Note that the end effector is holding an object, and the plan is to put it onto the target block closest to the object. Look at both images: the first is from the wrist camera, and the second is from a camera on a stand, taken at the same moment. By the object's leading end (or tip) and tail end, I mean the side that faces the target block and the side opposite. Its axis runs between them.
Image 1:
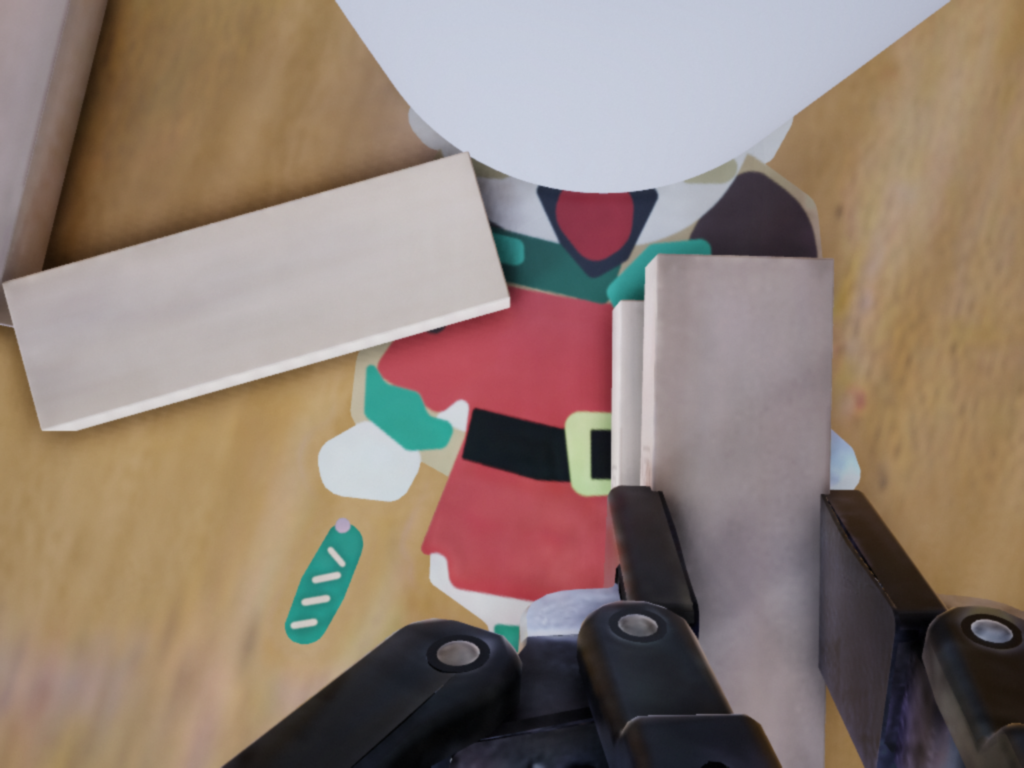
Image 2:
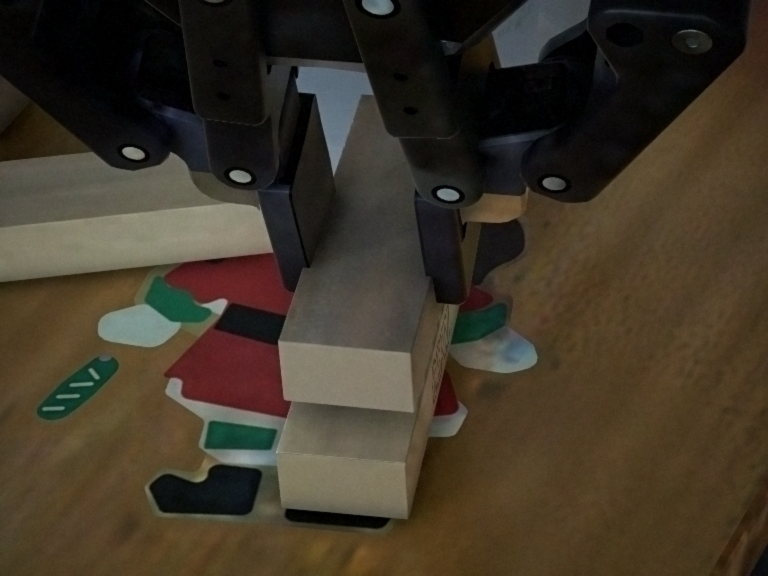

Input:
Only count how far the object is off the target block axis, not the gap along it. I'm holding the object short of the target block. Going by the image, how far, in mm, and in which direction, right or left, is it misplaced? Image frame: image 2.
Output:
2.7 mm, right

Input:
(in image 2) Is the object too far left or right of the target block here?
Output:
right

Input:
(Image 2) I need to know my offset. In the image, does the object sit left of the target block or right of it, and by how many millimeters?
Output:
Right of it, 2.7 mm

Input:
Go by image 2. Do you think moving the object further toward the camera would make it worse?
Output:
No
